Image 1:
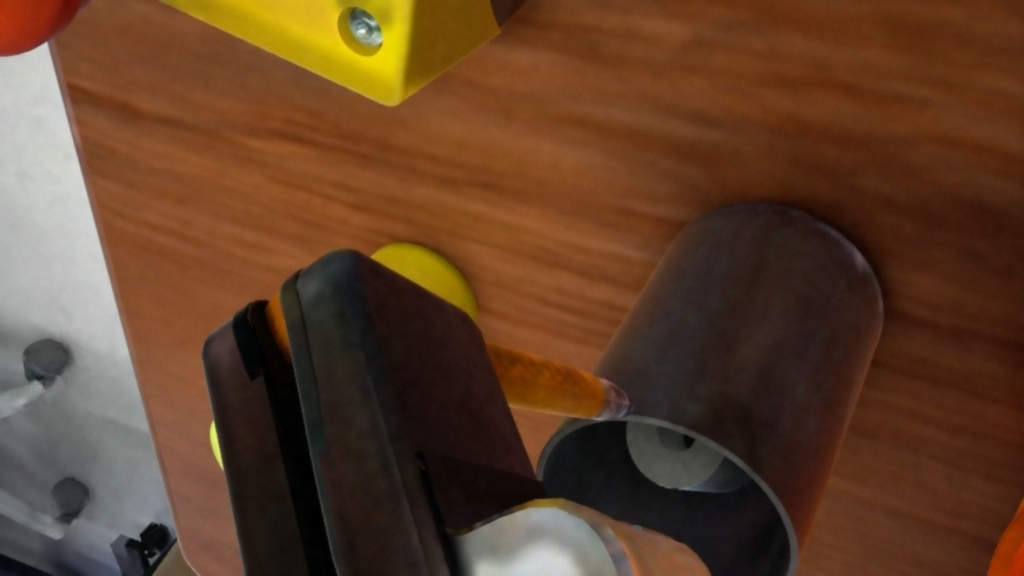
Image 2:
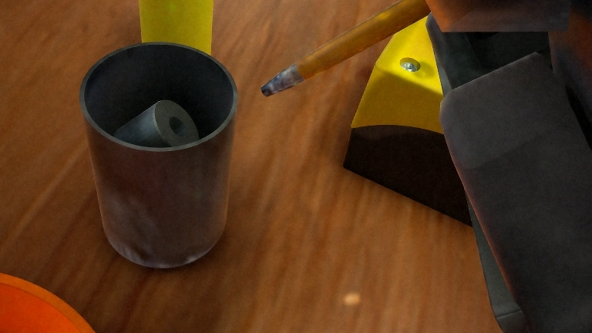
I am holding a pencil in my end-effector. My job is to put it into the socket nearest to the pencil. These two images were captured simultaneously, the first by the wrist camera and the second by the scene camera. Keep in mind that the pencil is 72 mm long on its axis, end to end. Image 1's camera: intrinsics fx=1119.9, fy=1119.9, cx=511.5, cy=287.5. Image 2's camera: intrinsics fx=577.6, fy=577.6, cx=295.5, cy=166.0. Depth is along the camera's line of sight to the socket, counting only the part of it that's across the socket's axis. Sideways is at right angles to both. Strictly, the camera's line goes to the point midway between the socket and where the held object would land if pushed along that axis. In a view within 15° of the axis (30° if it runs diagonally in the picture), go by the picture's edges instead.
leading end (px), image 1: [623, 404]
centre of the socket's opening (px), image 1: [676, 431]
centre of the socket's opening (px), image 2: [177, 126]
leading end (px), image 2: [264, 91]
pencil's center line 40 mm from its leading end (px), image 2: [393, 19]
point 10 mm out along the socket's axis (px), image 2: [201, 111]
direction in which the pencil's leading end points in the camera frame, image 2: [-0.80, 0.38, 0.47]
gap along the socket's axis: 32.3 mm
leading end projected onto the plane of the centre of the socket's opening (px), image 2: [180, 144]
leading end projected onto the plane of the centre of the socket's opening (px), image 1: [712, 424]
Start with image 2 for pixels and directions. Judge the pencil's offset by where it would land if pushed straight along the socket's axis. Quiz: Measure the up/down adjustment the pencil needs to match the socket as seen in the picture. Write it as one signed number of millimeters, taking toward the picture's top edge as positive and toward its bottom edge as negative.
+4.9 mm
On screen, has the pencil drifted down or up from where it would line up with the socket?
Down
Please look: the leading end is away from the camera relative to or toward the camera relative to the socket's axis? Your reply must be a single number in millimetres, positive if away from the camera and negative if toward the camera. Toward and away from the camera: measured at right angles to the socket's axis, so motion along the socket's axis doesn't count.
-4.0
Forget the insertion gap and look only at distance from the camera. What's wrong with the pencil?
Too close to the camera.
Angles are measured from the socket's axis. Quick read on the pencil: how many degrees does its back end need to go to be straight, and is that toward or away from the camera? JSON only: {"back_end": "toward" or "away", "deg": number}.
{"back_end": "away", "deg": 3}
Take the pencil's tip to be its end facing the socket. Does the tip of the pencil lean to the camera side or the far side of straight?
It leans to the far side, by 3°.
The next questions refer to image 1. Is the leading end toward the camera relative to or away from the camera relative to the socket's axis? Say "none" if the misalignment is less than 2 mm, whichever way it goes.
toward
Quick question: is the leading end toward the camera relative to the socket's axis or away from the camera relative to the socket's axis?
toward
